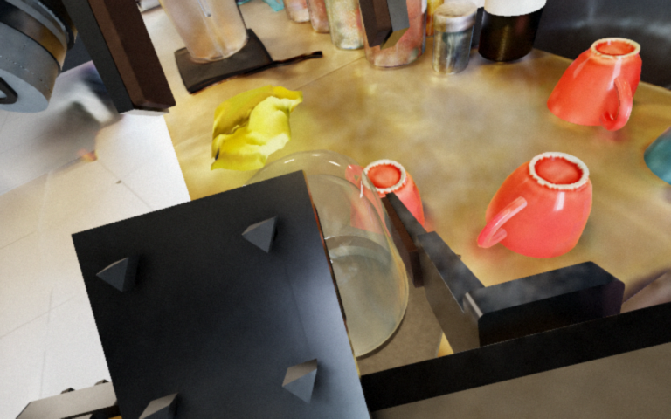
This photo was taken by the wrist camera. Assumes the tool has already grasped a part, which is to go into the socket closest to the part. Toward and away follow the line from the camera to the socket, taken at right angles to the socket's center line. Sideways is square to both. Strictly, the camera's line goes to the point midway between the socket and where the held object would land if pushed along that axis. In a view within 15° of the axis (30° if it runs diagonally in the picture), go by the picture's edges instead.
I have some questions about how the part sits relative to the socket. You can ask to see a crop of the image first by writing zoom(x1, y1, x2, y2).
zoom(220, 190, 440, 410)
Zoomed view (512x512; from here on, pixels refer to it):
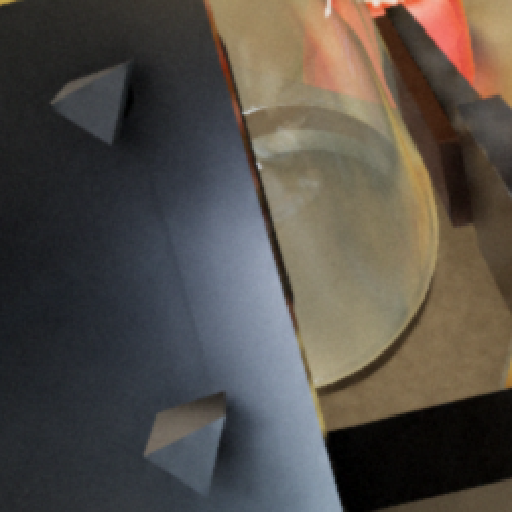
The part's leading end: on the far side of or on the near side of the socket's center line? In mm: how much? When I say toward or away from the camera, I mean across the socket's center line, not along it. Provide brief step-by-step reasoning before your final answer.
Lower end at (281,228), socket at (292,248)
Gap along the axis ≈ 23.6 mm
Pushed straight in, it lands at (297,264)
Its miss has a component of 16.3 px to the near side
Scale that way ≈ 3.53 px/mm
Offset = 16.3 / 3.53 = 4.6 mm
Final answer: 4.6 mm to the near side
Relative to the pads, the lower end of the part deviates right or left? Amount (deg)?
0 degrees
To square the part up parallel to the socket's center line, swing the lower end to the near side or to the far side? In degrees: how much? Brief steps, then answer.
If it were straight, the part would be seen about 26° from end-on
It's seen about 26° from end-on
Its top leans 26 - 26 = 0°
Final answer: 0 degrees
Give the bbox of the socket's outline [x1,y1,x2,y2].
[160, 129, 434, 399]
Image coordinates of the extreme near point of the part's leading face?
(347,377)
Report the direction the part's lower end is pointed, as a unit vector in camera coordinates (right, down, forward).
[0.21, 0.61, 0.76]
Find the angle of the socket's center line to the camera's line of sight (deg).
24
